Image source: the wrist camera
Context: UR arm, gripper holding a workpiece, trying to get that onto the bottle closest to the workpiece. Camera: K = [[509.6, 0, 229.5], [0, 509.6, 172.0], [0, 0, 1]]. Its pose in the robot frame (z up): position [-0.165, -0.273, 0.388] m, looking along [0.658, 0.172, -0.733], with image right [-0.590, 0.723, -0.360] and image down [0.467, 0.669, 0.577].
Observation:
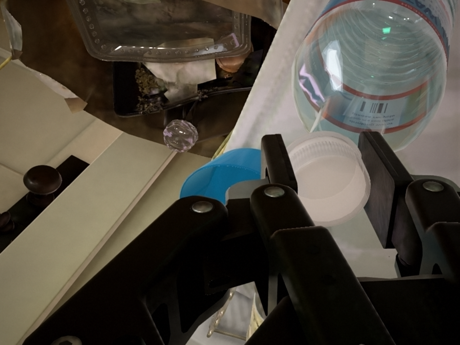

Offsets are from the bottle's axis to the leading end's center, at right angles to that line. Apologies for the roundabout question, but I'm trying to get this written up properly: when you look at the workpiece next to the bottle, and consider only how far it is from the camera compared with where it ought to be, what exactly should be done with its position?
Move it closer to the camera
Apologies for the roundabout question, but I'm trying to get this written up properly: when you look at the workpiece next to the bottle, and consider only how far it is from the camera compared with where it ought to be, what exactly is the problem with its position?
It's too far from the camera
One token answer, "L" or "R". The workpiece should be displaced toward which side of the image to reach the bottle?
R
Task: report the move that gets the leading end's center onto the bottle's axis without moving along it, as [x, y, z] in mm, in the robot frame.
[-3.0, 3.2, 0.0]
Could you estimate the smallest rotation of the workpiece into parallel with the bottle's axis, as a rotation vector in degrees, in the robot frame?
[12, 20, 0]
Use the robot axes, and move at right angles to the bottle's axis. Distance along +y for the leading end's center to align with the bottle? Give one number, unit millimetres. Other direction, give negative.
3.2
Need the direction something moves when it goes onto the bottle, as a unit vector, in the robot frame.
[0.00, 0.00, -1.00]
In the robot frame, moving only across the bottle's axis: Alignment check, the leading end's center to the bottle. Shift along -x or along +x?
-x
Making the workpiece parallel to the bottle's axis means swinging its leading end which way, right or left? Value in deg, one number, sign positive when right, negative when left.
20.3
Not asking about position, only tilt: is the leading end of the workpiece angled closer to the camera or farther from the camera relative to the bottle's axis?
farther
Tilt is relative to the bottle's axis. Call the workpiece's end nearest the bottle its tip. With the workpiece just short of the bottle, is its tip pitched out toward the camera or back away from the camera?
Back away from the camera
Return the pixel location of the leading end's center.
[319, 169]
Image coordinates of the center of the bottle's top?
[342, 145]
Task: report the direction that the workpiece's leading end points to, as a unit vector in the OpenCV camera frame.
[-0.02, -0.51, 0.86]
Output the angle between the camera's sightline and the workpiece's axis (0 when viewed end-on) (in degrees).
31.9
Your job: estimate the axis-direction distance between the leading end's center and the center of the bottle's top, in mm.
15.6
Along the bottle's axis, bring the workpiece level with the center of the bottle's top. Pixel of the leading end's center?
[329, 144]
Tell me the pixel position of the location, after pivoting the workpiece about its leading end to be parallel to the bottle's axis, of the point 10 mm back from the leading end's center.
[312, 187]
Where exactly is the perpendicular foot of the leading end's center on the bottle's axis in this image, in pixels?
[332, 171]
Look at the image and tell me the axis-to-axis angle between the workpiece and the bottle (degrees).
23.6
